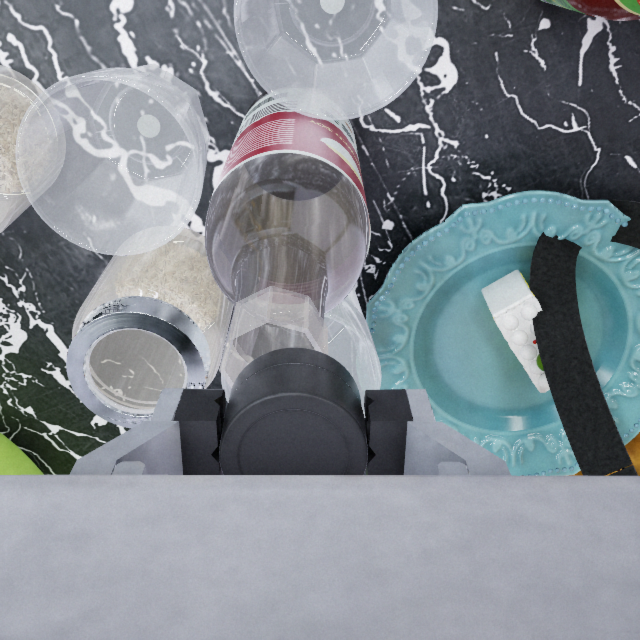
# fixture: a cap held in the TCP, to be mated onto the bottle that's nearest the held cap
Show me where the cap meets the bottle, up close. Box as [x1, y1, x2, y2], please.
[140, 240, 390, 490]
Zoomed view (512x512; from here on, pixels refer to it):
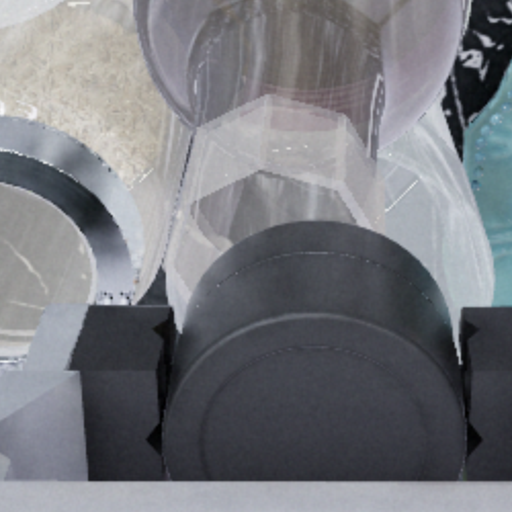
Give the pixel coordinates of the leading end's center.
(317, 339)
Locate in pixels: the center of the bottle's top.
(273, 258)
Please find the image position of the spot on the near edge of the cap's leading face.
(328, 218)
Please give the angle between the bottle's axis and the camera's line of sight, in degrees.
31.6
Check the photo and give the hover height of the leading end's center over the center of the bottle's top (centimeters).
1.44
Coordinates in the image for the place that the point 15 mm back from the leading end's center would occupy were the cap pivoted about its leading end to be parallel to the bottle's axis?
(314, 413)
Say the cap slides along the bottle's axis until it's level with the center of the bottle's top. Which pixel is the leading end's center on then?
(320, 276)
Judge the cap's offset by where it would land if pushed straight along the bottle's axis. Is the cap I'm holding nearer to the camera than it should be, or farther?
It's farther than it should be.
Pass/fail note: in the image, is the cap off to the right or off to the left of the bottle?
Off to the right
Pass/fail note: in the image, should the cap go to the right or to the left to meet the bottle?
To the left
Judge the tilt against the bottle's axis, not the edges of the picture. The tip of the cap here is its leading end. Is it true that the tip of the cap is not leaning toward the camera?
Yes
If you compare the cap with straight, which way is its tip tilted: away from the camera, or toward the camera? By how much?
Away from the camera, 4.2 degrees
